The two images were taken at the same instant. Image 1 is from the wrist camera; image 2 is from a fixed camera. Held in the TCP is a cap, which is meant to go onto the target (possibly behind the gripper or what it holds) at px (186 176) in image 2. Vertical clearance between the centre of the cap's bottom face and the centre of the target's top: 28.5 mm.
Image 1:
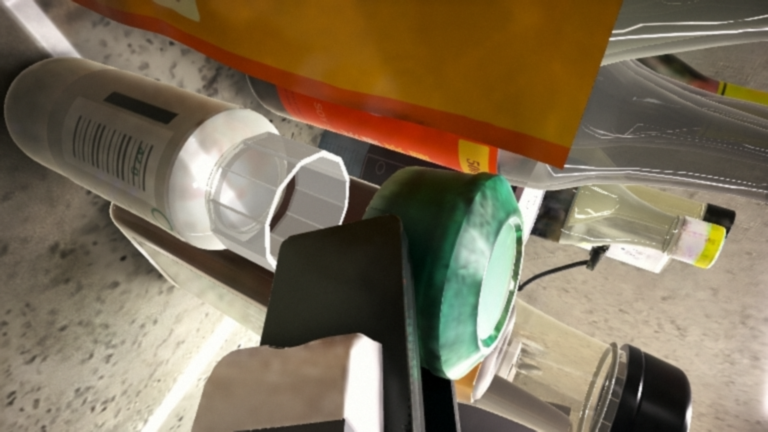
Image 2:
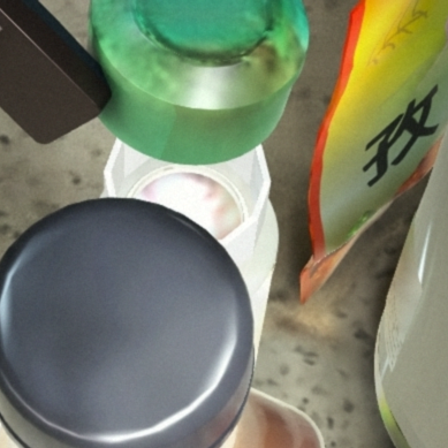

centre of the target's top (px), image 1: (311, 215)
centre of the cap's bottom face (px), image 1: (398, 256)
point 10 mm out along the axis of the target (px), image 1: (343, 228)
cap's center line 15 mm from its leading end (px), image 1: (464, 272)
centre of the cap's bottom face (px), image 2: (184, 80)
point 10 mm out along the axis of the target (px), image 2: (188, 154)
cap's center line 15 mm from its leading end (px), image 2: (197, 32)
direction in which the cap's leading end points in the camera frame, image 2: [-0.16, 0.50, 0.85]
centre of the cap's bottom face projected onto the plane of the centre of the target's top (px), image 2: (180, 149)
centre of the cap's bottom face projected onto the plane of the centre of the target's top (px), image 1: (296, 213)
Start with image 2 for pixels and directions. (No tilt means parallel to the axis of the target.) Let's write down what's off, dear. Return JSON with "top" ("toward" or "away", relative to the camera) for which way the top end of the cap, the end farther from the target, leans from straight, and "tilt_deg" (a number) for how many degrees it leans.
{"top": "away", "tilt_deg": 8}
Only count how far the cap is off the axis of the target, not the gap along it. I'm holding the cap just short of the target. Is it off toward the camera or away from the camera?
It's off away from the camera.
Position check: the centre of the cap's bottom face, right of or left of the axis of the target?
left
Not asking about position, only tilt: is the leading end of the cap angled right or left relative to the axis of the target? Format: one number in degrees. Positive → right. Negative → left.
-7
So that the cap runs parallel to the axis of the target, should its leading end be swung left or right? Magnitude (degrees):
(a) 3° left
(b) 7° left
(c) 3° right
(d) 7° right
d
